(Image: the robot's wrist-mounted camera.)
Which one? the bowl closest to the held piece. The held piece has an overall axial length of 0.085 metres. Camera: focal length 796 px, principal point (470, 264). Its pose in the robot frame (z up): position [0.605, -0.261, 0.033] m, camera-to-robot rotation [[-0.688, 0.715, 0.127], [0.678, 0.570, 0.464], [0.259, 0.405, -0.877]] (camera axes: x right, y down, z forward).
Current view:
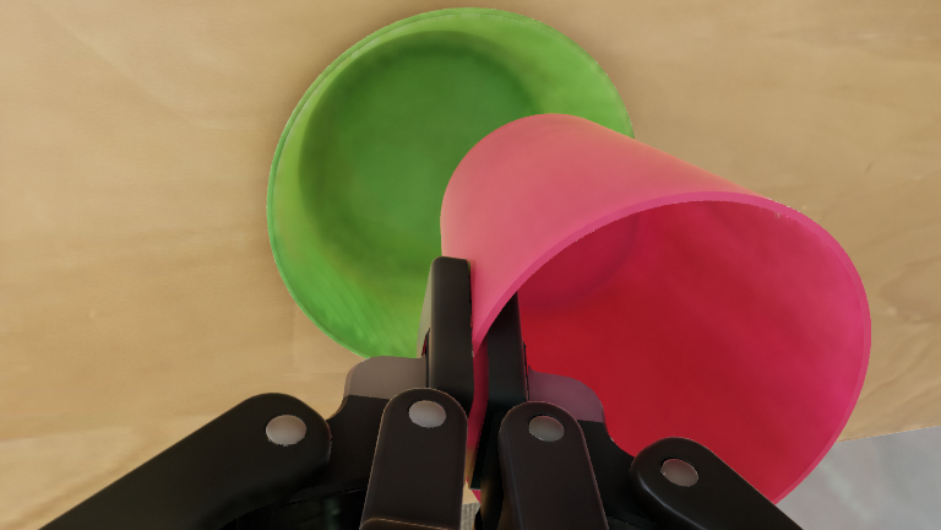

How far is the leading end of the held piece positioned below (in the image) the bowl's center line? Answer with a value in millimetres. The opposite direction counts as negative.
-9.9
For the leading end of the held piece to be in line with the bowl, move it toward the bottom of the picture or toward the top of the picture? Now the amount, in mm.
9.9 mm down
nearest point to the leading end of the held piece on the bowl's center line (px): (497, 254)
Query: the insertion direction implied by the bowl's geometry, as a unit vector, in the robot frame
[0.00, 0.00, -1.00]
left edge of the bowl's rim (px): (271, 225)
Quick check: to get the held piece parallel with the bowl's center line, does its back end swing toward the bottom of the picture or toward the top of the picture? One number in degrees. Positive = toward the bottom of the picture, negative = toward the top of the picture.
-1
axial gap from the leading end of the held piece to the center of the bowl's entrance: 37.0 mm
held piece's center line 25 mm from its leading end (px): (570, 253)
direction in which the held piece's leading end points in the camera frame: [-0.18, -0.43, 0.89]
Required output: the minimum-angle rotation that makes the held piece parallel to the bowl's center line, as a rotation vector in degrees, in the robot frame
[-2, -4, 0]
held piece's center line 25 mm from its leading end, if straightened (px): (577, 251)
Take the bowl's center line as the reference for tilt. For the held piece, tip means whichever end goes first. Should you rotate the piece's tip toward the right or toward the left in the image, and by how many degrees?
Toward the left, 4°
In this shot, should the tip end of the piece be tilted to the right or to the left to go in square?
It should be tilted to the left.
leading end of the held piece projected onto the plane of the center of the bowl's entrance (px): (502, 173)
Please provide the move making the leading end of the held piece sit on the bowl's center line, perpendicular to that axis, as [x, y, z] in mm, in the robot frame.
[16.1, -1.9, 0.0]
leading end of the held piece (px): (542, 215)
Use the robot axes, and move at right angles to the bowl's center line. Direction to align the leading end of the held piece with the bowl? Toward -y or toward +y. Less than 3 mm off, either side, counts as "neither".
neither
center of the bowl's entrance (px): (463, 207)
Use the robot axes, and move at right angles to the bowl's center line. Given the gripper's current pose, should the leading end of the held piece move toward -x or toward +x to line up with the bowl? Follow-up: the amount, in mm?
16.1 mm +x
